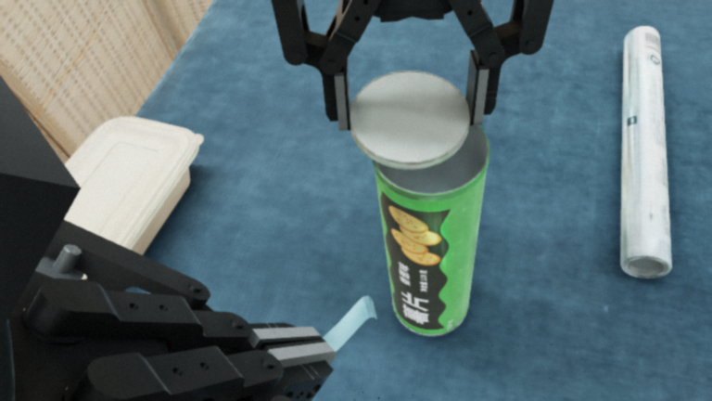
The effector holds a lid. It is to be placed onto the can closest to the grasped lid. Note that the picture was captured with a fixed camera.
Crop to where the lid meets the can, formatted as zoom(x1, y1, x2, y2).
zoom(320, 10, 560, 250)
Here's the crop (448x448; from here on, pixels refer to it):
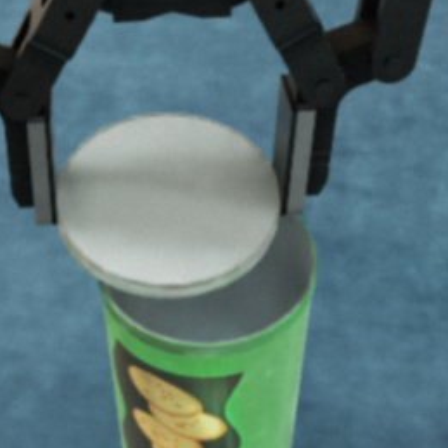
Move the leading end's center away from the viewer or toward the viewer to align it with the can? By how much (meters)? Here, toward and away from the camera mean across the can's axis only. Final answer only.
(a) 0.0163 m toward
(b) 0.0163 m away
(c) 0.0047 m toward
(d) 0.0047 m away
a
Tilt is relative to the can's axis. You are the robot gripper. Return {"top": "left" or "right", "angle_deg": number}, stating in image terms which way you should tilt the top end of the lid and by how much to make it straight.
{"top": "left", "angle_deg": 4}
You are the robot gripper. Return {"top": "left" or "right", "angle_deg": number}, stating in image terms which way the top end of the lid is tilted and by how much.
{"top": "right", "angle_deg": 4}
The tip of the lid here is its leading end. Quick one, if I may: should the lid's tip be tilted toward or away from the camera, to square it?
Toward
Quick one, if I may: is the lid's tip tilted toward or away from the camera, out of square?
Away
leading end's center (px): (166, 207)
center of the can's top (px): (205, 258)
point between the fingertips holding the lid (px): (166, 205)
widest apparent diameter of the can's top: 221 px
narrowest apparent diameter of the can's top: 165 px
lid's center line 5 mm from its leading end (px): (166, 197)
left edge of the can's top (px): (96, 262)
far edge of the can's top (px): (201, 180)
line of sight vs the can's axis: 42 degrees
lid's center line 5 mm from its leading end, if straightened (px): (165, 196)
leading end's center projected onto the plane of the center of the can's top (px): (167, 221)
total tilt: 6 degrees
